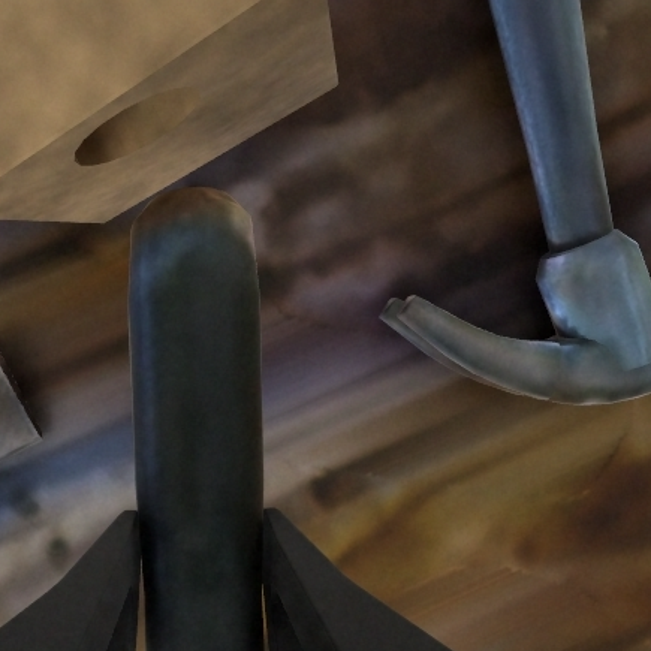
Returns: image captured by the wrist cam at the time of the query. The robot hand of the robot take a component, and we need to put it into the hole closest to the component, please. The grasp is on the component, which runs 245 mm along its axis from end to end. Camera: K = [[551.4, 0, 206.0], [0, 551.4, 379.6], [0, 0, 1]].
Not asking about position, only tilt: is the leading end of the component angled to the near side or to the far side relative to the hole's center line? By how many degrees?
Far side, 17°
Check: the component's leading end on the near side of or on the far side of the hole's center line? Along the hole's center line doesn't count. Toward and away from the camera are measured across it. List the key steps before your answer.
Leading end at (190, 204), hole at (136, 129)
Gap along the axis ≈ 17.7 mm
Pushed straight in, it lands at (154, 128)
Its miss has a component of 7.5 px to the far side
Scale that way ≈ 1.58 px/mm
Offset = 7.5 / 1.58 = 4.7 mm
Answer: Far side
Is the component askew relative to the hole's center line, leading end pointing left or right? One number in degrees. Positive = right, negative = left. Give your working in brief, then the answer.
Leading end at (190, 204)
50 mm back along its center line: (197, 433)
If it were straight, that would be at (285, 406)
The difference has a component of 86.1 px left
At about 4.56 px/mm, that's 86.1 / 4.56 = 18.9 mm
Its rear end leans asin(18.9 / 50) = 22° that way, so its leading end points right
Answer: 22
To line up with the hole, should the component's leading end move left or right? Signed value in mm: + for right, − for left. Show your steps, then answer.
Leading end at (190, 204), hole at (136, 129)
Gap along the axis ≈ 17.7 mm
Pushed straight in, it lands at (154, 128)
Its miss has a component of 16.2 px right
Scale that way ≈ 4.74 px/mm
Offset = 16.2 / 4.74 = 3.4 mm
Answer: -3.4
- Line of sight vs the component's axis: 65°
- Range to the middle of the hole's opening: 12.7 cm
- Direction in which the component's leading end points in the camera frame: [-0.03, -0.99, 0.13]
